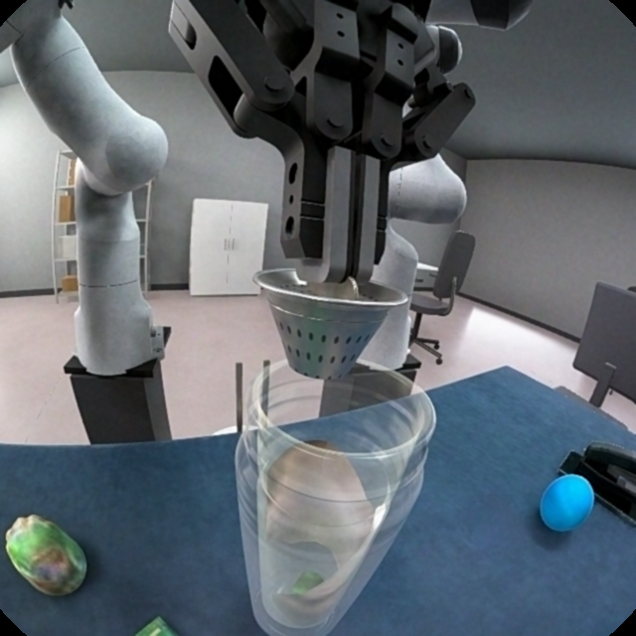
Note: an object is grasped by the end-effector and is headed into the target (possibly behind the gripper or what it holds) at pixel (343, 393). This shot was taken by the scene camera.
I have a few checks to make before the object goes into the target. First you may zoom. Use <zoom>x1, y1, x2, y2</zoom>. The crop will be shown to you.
<zoom>210, 180, 570, 540</zoom>
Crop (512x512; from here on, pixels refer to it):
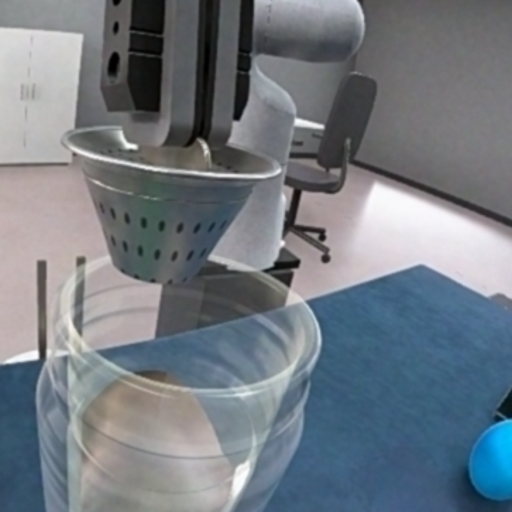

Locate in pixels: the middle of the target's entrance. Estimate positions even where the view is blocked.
(190, 304)

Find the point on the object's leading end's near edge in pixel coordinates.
(149, 284)

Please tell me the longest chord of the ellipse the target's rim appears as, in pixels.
241 px

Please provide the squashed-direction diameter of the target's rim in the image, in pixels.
129 px

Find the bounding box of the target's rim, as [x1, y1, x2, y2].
[67, 252, 307, 386]

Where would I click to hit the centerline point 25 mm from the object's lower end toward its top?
(170, 155)

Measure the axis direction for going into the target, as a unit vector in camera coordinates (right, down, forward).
[-0.12, 0.95, 0.30]

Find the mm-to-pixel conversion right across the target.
4.9

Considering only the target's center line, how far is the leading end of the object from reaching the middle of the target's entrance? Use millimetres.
2 mm

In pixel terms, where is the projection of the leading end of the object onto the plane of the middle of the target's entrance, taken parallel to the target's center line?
(154, 269)

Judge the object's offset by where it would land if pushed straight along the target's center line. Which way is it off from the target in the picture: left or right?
Left

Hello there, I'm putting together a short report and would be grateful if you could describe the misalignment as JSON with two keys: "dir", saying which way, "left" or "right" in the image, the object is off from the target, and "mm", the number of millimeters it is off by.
{"dir": "left", "mm": 9}

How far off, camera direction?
13 mm too far from the camera.

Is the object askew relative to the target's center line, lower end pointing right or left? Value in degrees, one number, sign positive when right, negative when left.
-1

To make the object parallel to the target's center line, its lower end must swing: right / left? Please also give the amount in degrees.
Right, 1 deg

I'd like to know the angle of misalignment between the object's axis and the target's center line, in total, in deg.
1 deg
